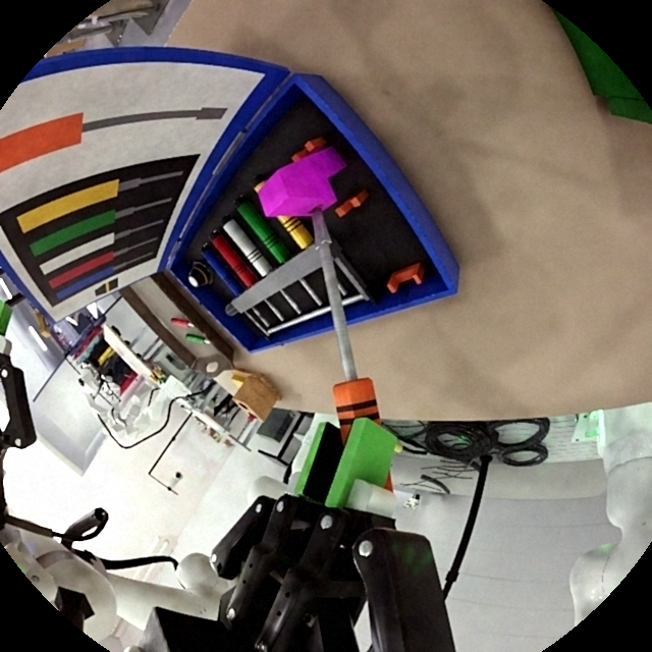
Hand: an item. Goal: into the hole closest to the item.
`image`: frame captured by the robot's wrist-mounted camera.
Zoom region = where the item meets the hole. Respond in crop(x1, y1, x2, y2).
crop(260, 150, 370, 260)
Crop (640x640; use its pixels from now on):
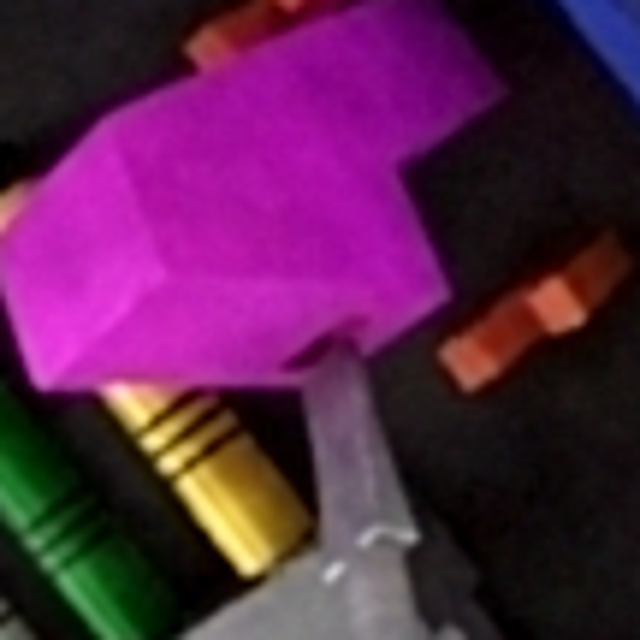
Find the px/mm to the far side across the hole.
3.4
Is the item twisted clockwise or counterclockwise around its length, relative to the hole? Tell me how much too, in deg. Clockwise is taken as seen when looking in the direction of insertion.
Can't tell exactly from this view: somewhere between 7.0° clockwise and 25.0° counterclockwise. A closer look or another angle would help.
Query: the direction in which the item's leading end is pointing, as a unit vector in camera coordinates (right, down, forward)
[-0.18, -0.94, 0.28]
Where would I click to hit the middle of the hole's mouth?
(326, 344)
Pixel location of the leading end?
(327, 358)
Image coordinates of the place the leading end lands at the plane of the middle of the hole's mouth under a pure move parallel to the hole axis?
(322, 345)
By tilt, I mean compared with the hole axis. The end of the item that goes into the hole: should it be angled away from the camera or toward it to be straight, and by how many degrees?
Toward the camera, 20.3°
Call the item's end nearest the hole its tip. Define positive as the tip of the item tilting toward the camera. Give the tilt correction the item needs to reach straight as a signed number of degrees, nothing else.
20.3
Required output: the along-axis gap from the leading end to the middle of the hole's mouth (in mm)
1.6 mm
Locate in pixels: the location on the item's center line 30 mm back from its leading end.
(379, 595)
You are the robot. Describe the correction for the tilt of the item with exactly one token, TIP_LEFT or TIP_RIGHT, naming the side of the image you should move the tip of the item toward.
TIP_LEFT
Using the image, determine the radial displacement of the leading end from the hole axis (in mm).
0.4 mm
